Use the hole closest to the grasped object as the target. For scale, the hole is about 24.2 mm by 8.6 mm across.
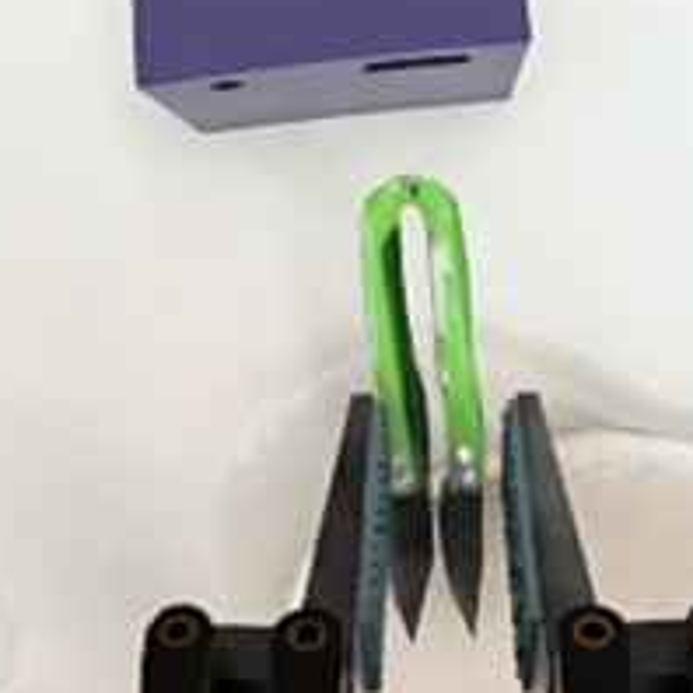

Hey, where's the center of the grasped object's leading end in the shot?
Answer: [405, 175]
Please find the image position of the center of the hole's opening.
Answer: [416, 63]
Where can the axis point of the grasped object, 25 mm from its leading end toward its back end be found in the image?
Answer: [416, 289]
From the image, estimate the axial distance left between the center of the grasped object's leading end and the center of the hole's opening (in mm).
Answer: 25.6
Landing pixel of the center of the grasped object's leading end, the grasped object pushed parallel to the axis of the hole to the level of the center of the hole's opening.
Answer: [393, 62]
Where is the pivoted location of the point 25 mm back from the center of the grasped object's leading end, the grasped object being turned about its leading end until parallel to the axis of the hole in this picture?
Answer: [416, 289]
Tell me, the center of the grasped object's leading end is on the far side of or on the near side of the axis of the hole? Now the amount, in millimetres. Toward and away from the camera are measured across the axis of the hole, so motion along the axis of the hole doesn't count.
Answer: Can't tell exactly from this view: somewhere between 10.0 mm to the near side and 3.0 mm to the far side. I'd look again from closer, or from another side.
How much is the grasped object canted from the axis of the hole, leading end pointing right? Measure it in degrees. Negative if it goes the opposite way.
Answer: 0
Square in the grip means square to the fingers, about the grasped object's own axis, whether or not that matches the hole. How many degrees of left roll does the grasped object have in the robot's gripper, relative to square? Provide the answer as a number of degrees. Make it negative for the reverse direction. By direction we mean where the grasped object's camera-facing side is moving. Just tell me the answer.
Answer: -2
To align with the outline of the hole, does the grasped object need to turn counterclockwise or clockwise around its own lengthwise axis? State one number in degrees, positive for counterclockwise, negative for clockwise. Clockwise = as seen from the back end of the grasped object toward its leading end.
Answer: 2
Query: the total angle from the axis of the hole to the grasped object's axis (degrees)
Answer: 0
